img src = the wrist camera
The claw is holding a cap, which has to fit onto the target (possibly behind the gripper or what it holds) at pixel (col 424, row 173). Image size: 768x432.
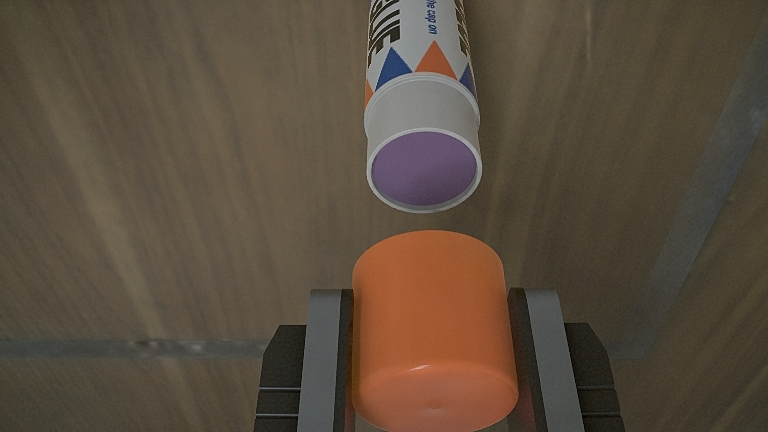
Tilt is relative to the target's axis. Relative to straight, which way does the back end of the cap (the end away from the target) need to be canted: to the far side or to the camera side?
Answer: Camera side
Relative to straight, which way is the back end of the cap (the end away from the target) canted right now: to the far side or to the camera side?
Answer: Far side
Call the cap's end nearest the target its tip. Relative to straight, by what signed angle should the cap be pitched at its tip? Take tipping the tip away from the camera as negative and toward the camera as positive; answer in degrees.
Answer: -4°
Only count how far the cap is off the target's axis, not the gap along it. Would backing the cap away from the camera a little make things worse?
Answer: No
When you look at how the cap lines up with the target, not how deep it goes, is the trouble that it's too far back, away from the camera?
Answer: No
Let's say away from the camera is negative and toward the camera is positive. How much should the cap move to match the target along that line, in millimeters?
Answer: -1.8 mm
